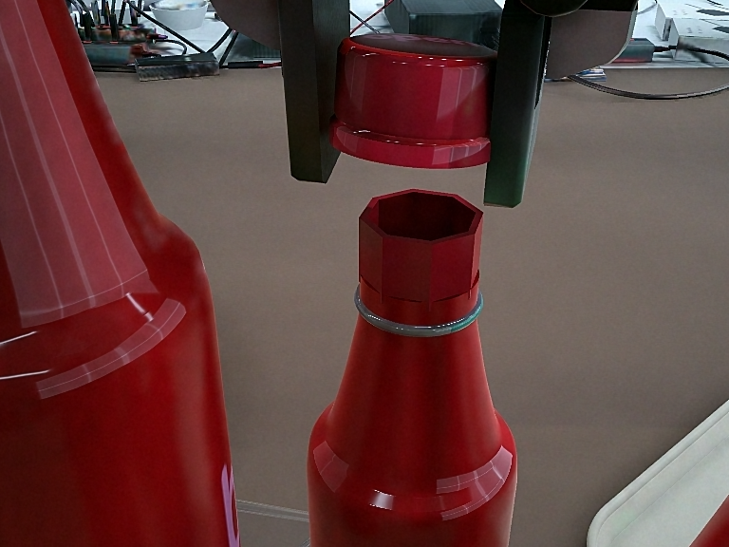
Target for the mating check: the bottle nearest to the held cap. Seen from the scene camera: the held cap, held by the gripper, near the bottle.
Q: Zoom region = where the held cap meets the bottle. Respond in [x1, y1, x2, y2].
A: [240, 0, 620, 380]
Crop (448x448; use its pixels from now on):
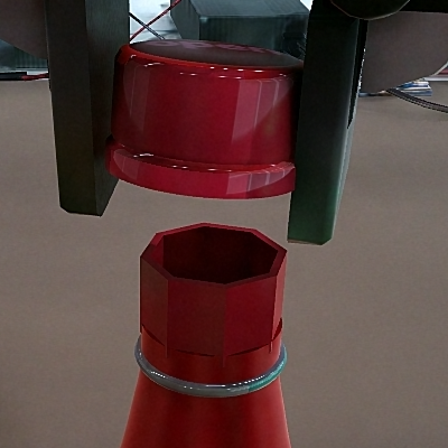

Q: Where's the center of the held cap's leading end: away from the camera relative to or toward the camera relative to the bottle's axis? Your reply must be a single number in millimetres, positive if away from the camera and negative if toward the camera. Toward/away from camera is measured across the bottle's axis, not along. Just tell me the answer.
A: -5.9

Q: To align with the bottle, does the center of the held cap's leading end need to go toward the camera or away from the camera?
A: away

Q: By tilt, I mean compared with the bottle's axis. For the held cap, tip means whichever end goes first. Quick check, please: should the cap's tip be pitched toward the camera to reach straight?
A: No

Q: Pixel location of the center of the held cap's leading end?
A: (202, 171)

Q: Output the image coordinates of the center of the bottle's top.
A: (214, 253)

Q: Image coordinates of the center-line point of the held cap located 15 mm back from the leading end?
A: (212, 69)

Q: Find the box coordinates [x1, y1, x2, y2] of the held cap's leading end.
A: [104, 148, 299, 199]

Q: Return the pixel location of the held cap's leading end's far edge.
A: (202, 150)

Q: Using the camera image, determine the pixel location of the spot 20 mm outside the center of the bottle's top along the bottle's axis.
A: (219, 135)

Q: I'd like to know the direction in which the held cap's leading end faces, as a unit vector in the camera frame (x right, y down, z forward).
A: [-0.08, 0.92, 0.39]

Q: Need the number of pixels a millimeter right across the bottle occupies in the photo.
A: 6.1

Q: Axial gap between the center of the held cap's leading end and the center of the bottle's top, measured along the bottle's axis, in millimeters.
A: 16.4 mm

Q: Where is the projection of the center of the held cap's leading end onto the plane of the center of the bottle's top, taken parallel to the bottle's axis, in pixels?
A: (198, 269)

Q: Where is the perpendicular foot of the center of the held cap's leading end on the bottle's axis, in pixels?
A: (218, 158)

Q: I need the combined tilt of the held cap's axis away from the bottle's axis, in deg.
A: 9°

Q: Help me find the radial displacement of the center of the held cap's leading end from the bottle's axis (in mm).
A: 6.3 mm
